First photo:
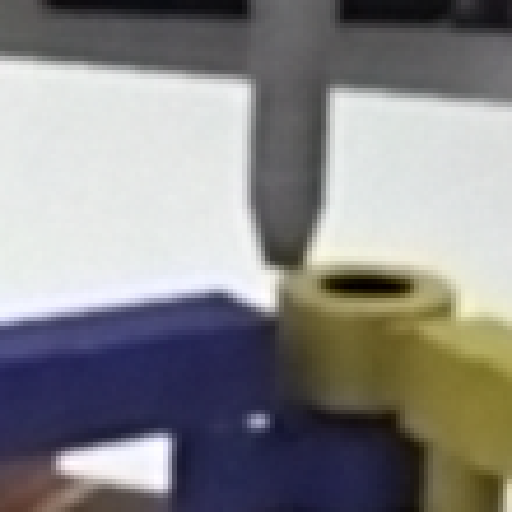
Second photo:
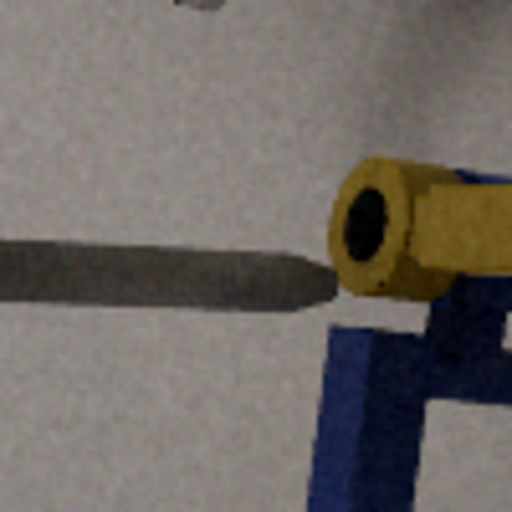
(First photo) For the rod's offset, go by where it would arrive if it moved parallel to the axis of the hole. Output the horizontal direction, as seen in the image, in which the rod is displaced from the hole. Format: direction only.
left
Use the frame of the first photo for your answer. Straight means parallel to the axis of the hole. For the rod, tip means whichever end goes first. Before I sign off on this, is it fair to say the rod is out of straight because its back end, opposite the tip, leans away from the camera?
No
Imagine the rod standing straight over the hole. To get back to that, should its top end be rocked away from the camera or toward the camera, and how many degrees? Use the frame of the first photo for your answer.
Away from the camera, 6 degrees.
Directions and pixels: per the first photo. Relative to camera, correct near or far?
Far
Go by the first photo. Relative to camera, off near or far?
Near
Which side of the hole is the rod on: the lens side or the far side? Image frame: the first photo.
the lens side
